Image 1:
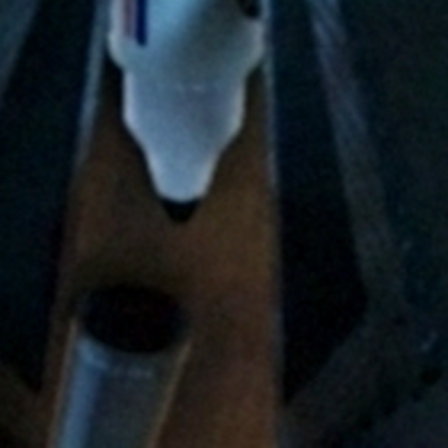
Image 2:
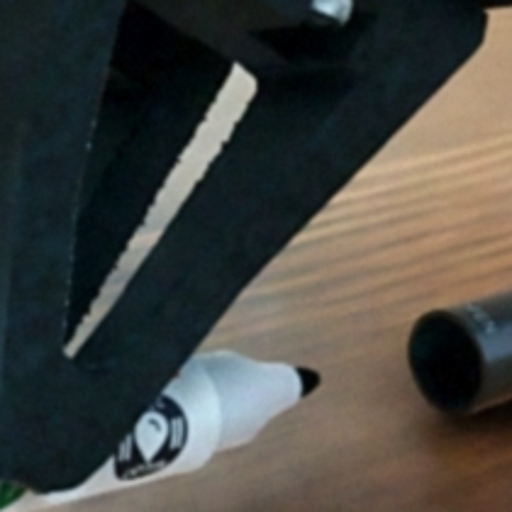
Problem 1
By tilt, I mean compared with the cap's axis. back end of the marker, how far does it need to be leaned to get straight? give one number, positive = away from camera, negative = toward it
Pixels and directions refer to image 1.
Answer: +6.6°
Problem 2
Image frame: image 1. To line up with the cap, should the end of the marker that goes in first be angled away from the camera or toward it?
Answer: toward
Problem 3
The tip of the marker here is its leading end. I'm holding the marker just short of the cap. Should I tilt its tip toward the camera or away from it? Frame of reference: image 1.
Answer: Toward the camera.
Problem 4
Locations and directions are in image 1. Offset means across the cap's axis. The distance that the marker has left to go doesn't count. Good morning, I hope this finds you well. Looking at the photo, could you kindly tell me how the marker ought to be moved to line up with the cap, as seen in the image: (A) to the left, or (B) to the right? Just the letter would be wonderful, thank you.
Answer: A
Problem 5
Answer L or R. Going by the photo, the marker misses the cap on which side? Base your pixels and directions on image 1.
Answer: R
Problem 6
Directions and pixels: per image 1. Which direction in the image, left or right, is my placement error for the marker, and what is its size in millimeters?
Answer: Right, 2.5 mm
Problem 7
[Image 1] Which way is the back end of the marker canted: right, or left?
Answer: It's canted left.
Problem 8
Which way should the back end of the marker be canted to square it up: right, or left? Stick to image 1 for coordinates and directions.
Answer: It should be canted right.
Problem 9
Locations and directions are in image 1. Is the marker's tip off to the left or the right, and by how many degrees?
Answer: The right, 7.8°
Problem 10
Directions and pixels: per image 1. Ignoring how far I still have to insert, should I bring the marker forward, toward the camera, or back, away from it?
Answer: I should bring it back.
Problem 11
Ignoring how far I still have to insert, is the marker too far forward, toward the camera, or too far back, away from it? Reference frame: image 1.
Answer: It's too far forward.
